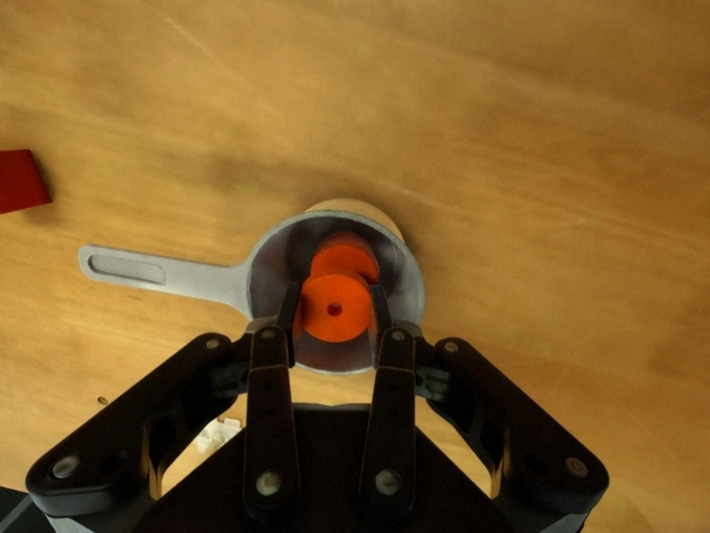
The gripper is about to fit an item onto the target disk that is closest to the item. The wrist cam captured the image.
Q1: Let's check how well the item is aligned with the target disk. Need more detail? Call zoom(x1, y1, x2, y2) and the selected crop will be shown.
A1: zoom(270, 200, 430, 360)
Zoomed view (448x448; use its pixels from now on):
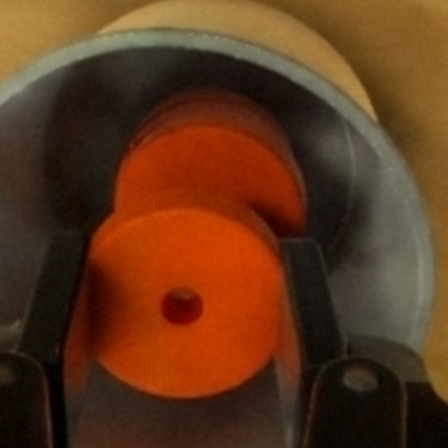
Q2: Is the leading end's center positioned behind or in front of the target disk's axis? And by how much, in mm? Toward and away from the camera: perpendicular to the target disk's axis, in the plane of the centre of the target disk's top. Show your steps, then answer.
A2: Leading end at [185, 281], target disk at [208, 217]
Gap along the axis ≈ 15.0 mm
Pushed straight on, it lands at [195, 244]
Its miss has a component of 29.7 px away from the viewer
Scale that way ≈ 4.66 px/mm
Offset = 29.7 / 4.66 = 6.4 mm
Answer: 6.4 mm behind
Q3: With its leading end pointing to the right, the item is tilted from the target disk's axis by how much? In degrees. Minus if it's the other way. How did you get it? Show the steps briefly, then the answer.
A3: Leading end at [185, 281]
10 mm back along its center line: [184, 308]
If it were straight, that would be at [177, 308]
The difference has a component of 6.5 px to the right
At about 5.87 px/mm, that's 6.5 / 5.87 = 1.1 mm
Its back end leans asin(1.1 / 10) = 6° that way, so its leading end points to the left
Answer: -6
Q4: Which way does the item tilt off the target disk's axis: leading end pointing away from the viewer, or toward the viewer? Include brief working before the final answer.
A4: If it were straight, the item would be seen about 29° from end-on
It's seen about 28° from end-on
Its back end leans 29 - 28 = 1° toward the viewer, so its leading end points away from the viewer
Answer: away
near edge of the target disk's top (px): [233, 129]
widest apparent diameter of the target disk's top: 193 px
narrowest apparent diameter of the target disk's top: 174 px
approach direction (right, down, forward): [0.08, -0.38, 0.92]
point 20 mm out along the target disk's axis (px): [195, 265]
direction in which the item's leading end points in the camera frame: [-0.03, -0.37, 0.93]
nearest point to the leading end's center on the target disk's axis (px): [199, 252]
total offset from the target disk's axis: 6.4 mm
